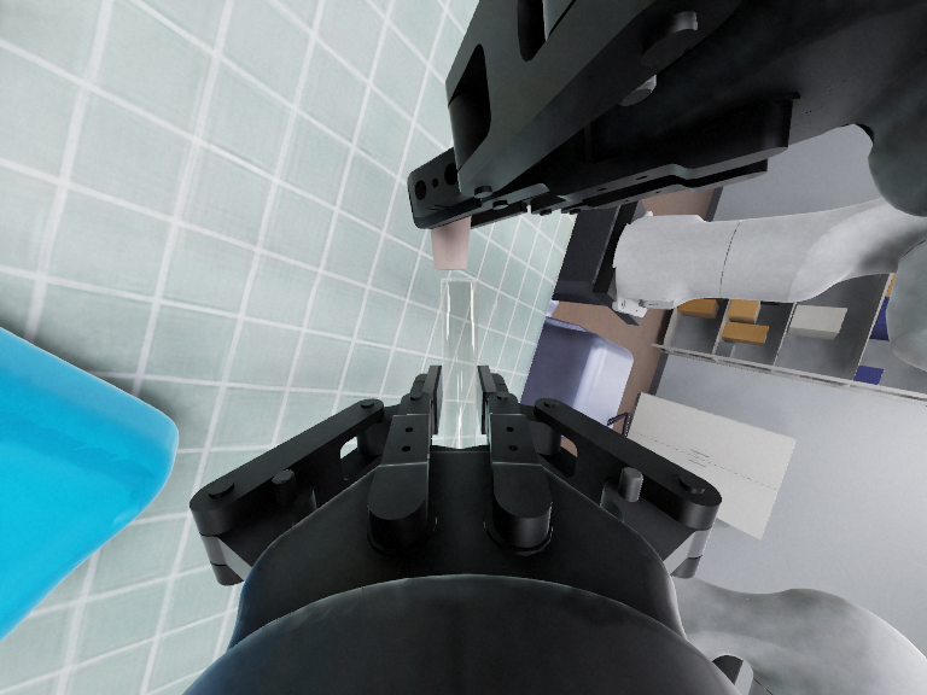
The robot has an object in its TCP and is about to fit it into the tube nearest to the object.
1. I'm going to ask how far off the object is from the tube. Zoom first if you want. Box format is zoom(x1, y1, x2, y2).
zoom(390, 200, 520, 330)
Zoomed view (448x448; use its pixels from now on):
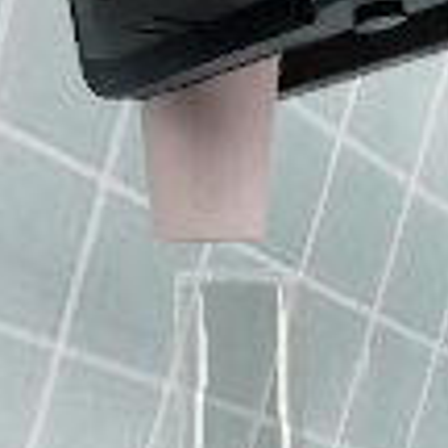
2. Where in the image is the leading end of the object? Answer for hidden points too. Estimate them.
[207, 240]
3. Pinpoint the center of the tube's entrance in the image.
[241, 272]
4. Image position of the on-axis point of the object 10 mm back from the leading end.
[207, 163]
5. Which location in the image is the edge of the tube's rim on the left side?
[182, 272]
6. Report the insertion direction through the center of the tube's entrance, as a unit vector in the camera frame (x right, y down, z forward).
[-0.01, 0.96, 0.29]
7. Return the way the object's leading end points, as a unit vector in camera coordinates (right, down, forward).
[-0.01, 0.96, 0.29]
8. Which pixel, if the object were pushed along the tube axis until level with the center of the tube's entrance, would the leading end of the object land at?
[208, 274]
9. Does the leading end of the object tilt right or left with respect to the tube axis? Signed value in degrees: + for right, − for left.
0
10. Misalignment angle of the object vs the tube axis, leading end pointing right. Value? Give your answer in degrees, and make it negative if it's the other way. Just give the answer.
0
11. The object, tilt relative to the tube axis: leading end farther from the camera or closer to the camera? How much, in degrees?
0°
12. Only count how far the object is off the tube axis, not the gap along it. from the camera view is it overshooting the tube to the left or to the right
to the left
